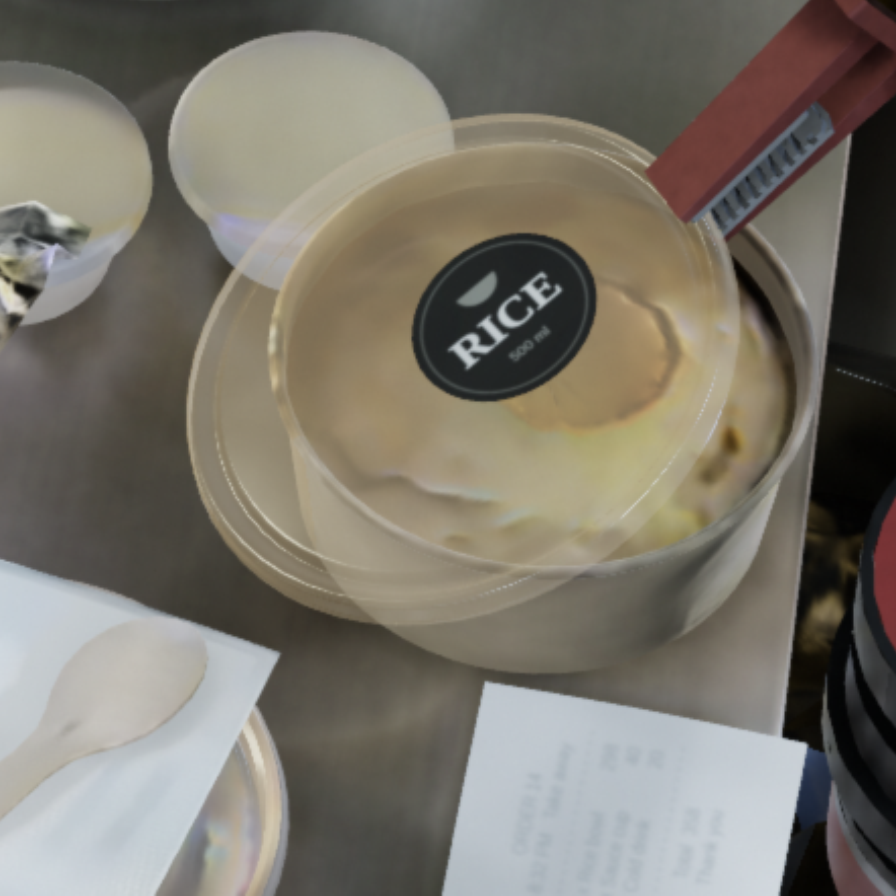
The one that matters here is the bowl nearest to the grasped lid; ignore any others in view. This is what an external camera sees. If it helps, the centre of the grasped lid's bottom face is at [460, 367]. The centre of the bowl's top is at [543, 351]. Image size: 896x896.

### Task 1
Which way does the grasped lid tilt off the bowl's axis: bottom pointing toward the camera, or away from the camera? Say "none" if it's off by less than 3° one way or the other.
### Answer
away
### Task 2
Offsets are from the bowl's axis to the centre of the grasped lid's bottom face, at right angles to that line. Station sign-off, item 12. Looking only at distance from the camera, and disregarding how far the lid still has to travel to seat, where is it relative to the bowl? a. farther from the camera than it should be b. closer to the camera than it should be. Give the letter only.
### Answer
b
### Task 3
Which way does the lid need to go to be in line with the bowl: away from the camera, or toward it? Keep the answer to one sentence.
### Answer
It needs to go away from the camera.
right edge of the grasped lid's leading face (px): [740, 329]
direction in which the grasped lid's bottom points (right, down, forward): [0.39, 0.52, 0.76]
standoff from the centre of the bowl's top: 40.9 mm
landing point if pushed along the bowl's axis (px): [453, 462]
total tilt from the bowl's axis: 23°
